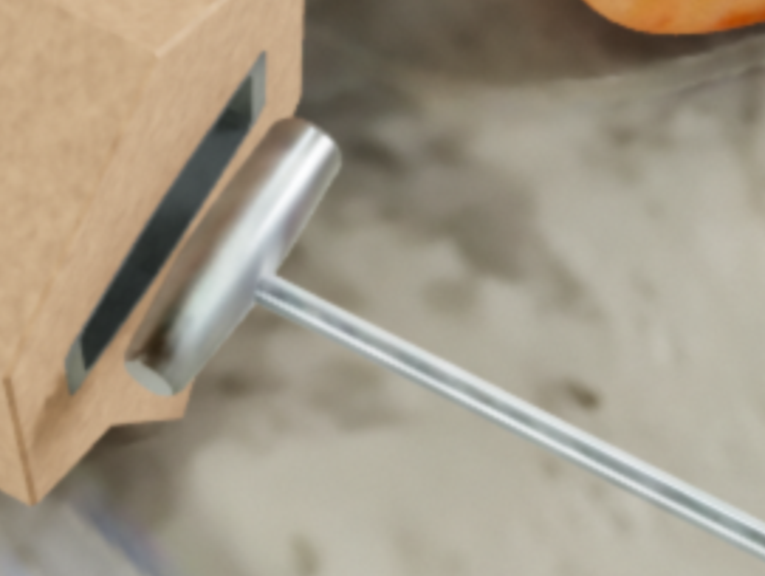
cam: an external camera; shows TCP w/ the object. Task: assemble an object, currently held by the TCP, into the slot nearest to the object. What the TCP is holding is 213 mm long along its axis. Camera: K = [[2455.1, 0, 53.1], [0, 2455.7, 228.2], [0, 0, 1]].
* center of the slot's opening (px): (169, 223)
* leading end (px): (191, 235)
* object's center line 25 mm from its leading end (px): (372, 326)
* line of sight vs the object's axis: 75°
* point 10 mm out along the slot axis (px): (239, 259)
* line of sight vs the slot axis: 75°
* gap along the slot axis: 4.5 mm
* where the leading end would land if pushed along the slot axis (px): (159, 219)
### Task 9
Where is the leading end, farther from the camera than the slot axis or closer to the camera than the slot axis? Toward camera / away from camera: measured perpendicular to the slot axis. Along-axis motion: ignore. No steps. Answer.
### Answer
closer
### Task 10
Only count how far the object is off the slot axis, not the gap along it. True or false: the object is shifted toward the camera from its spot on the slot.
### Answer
True
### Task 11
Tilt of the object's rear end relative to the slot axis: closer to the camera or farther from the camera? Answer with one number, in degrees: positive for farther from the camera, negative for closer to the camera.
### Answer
-1
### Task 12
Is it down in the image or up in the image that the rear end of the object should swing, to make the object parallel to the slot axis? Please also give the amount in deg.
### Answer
0°
